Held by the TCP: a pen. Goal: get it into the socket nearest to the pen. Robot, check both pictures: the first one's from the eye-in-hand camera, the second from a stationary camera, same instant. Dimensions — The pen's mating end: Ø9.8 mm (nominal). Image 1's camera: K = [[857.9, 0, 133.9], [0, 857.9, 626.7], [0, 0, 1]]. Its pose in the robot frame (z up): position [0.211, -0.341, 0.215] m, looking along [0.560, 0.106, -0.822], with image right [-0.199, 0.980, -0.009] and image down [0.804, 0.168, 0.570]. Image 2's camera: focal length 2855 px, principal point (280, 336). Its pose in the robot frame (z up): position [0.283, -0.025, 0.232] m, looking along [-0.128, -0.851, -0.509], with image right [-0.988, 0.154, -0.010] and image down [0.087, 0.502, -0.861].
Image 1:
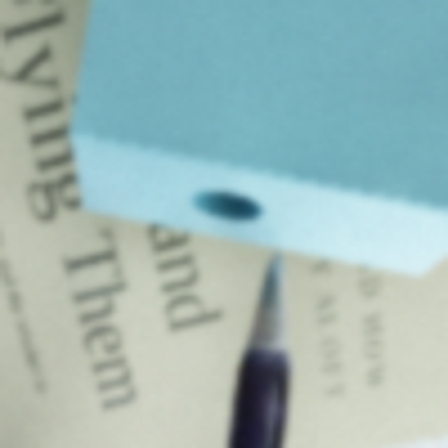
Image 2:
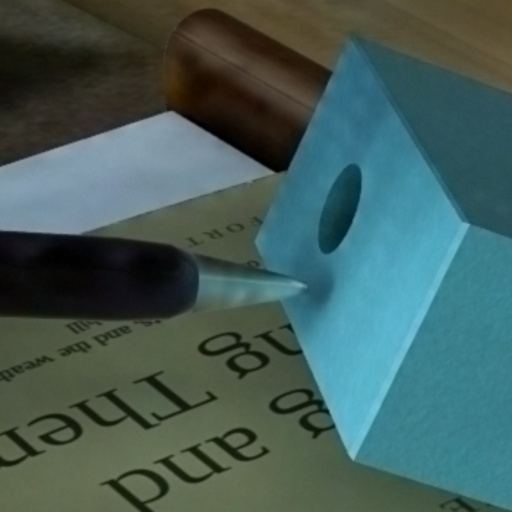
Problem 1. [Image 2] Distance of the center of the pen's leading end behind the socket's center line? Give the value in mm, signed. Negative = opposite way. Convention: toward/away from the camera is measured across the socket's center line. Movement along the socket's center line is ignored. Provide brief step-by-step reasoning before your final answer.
Image 2: leading end at (308, 288), socket at (339, 208)
Image 1: leading end at (277, 252), socket at (226, 206)
Let g be the gap along the axis, d the offset away from image 2's camera, and s the offset downward in image 2
s ≈ 10.2 mm
In image 2 it looks 0.4 mm out along the axis: 0.94 g + 0.34 d - 0.01 s = 0.4
In image 1 it looks 9.6 mm across the axis (right is positive): -0.96 d + 0.28 s = 9.6
Solving: g = 3.1 mm, d = -7.0 mm
Answer: -7.0

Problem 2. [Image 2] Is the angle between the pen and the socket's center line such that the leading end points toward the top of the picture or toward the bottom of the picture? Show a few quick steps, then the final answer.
Leading end at (308, 288)
30 mm back along its center line: (64, 277)
If it were straight, that would be at (75, 210)
The difference has a component of 66.8 px toward the bottom of the picture
At about 8.73 px/mm, that's 66.8 / 8.73 = 7.7 mm
Its back end leans asin(7.7 / 30) = 15° that way, so its leading end points toward the top of the picture
Answer: Up

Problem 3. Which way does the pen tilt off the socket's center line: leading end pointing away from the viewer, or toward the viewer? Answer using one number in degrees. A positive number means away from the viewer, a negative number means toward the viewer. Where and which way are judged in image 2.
+3
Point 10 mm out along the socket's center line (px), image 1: (213, 273)
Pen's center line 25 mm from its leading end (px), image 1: (260, 408)
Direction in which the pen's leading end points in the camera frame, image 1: [0.06, -0.93, -0.37]
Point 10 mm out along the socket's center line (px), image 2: (265, 183)
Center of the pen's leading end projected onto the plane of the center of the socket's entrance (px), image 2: (331, 295)
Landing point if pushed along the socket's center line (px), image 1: (281, 233)
